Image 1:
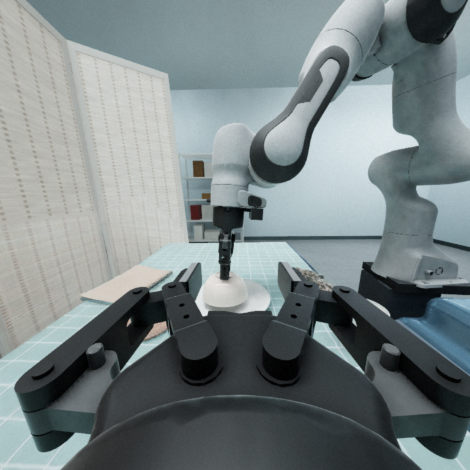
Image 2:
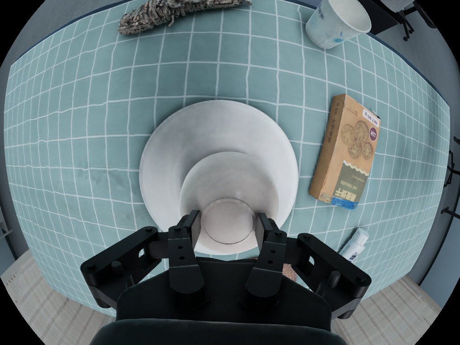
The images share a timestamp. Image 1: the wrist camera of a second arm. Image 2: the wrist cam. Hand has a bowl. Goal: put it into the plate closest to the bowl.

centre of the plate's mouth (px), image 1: (231, 296)
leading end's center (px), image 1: (225, 295)
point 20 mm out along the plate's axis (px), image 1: (231, 289)
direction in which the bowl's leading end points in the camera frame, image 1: [0.01, 0.99, 0.14]
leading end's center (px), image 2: (229, 201)
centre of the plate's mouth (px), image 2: (219, 185)
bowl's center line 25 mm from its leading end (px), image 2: (228, 209)
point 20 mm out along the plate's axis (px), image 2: (219, 191)
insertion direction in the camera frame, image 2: [-0.07, -0.21, 0.98]
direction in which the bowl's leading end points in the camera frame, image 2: [0.02, -0.20, 0.98]
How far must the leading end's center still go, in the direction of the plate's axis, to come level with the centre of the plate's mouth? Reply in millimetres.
Unclear at this size: about 0 to 24 mm. A closer look would settle it.
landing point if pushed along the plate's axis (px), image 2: (228, 198)
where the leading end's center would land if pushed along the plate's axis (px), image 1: (225, 298)
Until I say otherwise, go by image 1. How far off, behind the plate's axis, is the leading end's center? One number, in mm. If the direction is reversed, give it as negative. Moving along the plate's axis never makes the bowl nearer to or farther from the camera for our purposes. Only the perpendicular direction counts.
-10.8
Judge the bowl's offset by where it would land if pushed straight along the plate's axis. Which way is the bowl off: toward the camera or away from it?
Toward the camera, 10.8 mm.
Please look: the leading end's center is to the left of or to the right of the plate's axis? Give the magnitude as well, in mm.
16.5 mm left
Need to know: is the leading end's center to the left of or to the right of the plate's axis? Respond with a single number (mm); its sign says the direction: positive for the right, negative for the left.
-16.5
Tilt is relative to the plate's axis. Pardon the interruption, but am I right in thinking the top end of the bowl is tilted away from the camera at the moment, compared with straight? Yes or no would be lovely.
Yes
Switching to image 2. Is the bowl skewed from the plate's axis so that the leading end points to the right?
yes
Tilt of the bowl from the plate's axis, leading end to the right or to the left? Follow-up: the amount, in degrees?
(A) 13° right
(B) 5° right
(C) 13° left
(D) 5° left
B
